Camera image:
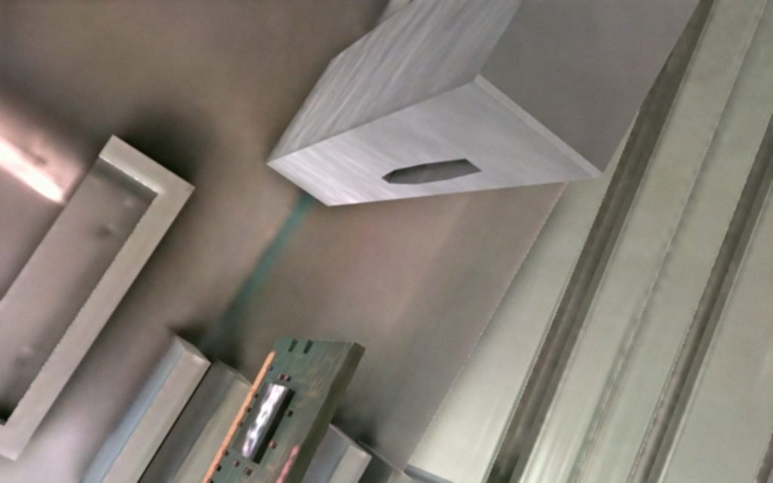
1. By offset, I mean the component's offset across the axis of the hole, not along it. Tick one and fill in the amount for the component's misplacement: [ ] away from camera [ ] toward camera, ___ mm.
Toward camera, 4.2 mm

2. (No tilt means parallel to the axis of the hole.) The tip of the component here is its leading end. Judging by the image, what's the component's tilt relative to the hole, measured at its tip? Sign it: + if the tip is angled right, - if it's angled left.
-4°

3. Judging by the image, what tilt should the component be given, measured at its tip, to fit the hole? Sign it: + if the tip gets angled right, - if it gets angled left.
4°

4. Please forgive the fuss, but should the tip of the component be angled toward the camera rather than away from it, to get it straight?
Yes
